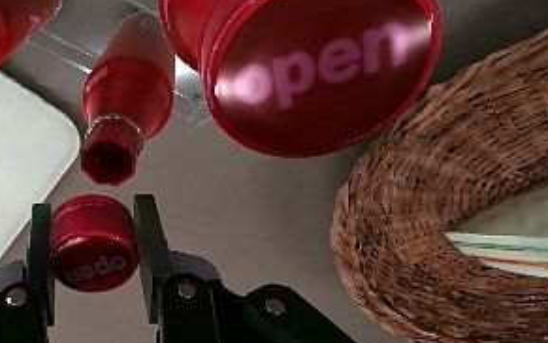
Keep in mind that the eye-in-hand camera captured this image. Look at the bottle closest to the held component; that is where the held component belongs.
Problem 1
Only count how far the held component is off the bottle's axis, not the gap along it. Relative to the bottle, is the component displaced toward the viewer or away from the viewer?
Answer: Away from the viewer
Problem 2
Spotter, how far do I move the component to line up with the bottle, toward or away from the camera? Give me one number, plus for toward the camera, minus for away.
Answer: +4.0 mm
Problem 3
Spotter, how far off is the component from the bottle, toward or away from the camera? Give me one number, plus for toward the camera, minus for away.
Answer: -4.0 mm
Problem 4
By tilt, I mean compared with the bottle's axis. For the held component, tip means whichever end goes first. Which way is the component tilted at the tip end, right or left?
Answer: Left
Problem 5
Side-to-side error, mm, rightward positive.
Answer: 1.2 mm
